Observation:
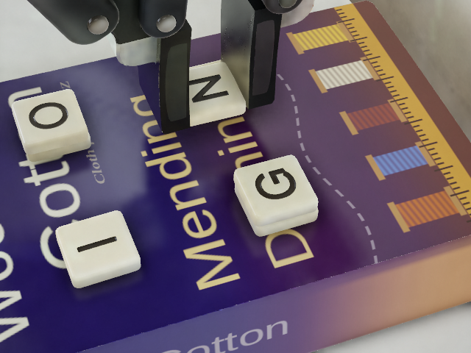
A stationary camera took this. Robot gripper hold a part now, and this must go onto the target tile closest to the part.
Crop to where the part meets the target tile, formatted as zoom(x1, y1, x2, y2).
zoom(90, 10, 270, 190)
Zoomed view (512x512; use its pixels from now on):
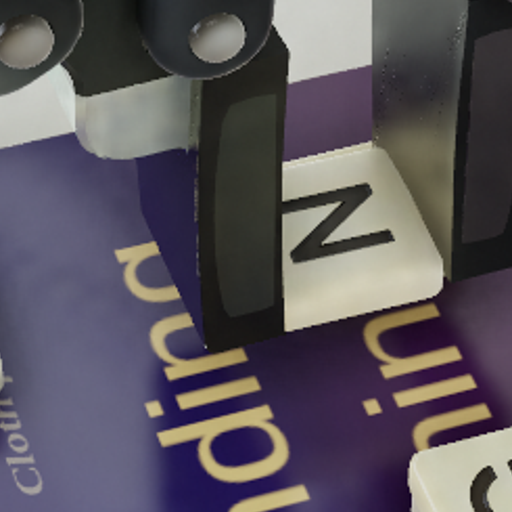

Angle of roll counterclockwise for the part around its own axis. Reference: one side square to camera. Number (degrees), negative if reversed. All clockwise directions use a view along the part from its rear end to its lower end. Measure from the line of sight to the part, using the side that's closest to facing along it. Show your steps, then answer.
Across its lower end, its midline runs from (243, 270) to (415, 231)
Square to the camera, that would run from (239, 248) to (421, 253)
So it's rolled about 20° counterclockwise
Final answer: 20

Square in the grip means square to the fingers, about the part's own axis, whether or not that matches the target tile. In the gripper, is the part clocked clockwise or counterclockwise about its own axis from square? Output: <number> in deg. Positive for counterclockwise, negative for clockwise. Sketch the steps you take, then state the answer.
Across its lower end, its midline runs from (243, 270) to (415, 231)
Square in the fingers, that would run from (245, 273) to (414, 228)
So it's rolled about 3° clockwise
Final answer: -3

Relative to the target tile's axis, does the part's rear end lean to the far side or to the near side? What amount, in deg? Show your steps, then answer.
Lower end at (330, 250)
10 mm back along its center line: (332, 184)
If it were straight, that would be at (331, 183)
The difference has a component of 1.2 px to the near side
At about 6.86 px/mm, that's 1.2 / 6.86 = 0.2 mm
Its rear end leans asin(0.2 / 10) = 1° that way, so its lower end points to the far side
Final answer: 1° to the near side

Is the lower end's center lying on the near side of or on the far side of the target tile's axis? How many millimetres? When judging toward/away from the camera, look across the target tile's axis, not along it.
13.6 mm to the near side

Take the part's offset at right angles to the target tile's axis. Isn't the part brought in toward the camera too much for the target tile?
Yes

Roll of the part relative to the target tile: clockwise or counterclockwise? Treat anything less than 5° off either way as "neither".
neither

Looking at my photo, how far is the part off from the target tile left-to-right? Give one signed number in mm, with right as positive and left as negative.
-2.9 mm
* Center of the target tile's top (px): (358, 205)
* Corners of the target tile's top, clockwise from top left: (247, 167), (408, 128), (471, 243), (305, 286)
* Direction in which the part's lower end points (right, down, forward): [-0.04, 0.62, 0.78]
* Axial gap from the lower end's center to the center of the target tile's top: 6.7 mm
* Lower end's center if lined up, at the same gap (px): (359, 161)
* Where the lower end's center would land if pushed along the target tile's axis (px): (329, 294)
